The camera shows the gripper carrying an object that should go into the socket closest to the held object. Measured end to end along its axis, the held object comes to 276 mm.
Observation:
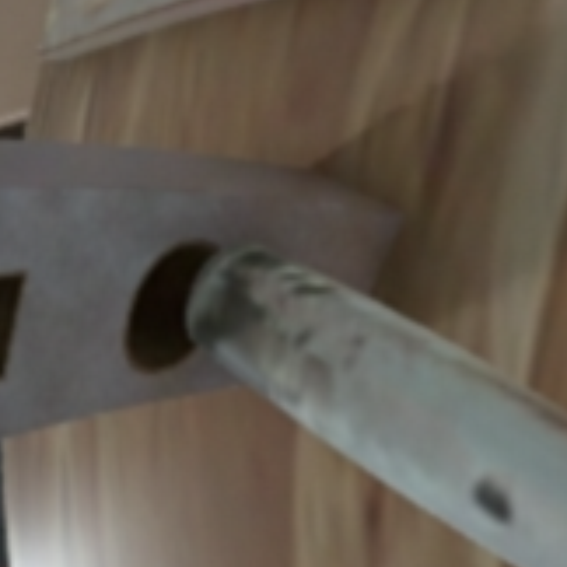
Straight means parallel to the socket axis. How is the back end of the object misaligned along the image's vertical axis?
Tilted down

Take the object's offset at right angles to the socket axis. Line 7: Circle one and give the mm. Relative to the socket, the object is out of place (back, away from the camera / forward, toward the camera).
Back, away from the camera, 6 mm

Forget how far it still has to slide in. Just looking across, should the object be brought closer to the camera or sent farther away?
closer

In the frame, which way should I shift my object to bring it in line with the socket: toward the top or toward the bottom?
bottom

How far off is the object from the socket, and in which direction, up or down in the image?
7 mm up
